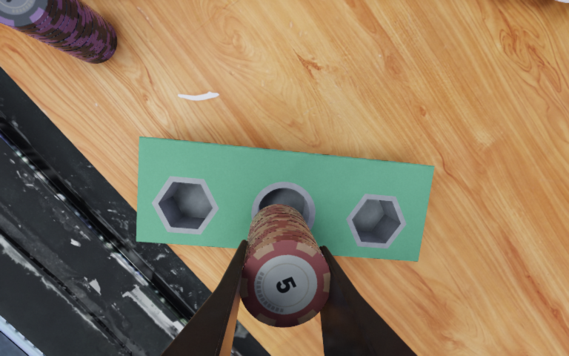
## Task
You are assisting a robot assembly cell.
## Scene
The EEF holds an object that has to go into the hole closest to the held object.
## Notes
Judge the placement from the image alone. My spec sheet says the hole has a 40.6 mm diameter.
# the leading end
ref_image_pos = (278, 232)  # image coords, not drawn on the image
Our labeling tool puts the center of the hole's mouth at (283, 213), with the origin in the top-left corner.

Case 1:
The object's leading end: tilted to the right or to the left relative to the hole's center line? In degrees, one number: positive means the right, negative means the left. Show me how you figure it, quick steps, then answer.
Leading end at (278, 232)
50 mm back along its center line: (283, 266)
If it were straight, that would be at (281, 267)
The difference has a component of 1.8 px to the right
At about 2.06 px/mm, that's 1.8 / 2.06 = 0.9 mm
Its back end leans asin(0.9 / 50) = 1° that way, so its leading end points to the left
Final answer: -1
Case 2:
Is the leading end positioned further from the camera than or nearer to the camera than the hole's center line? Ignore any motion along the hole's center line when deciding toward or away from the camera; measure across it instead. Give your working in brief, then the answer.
Leading end at (278, 232), hole at (283, 213)
Gap along the axis ≈ 22.2 mm
Pushed straight in, it lands at (277, 222)
Its miss has a component of 7.3 px further from the camera
Scale that way ≈ 1.26 px/mm
Offset = 7.3 / 1.26 = 5.8 mm
Final answer: further
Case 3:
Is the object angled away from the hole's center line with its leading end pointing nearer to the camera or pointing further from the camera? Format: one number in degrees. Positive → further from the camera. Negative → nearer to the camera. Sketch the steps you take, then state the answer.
Leading end at (278, 232)
50 mm back along its center line: (283, 266)
If it were straight, that would be at (281, 267)
The difference has a component of 0.2 px nearer to the camera
At about 1.94 px/mm, that's 0.2 / 1.94 = 0.1 mm
Its back end leans asin(0.1 / 50) = 0° that way
Final answer: 0
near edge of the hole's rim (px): (279, 188)
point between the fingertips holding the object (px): (281, 245)
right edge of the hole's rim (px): (309, 210)
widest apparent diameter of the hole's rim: 52 px
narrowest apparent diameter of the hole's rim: 51 px
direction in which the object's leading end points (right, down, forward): [-0.07, -0.12, 0.99]
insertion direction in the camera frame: [-0.06, -0.13, 0.99]
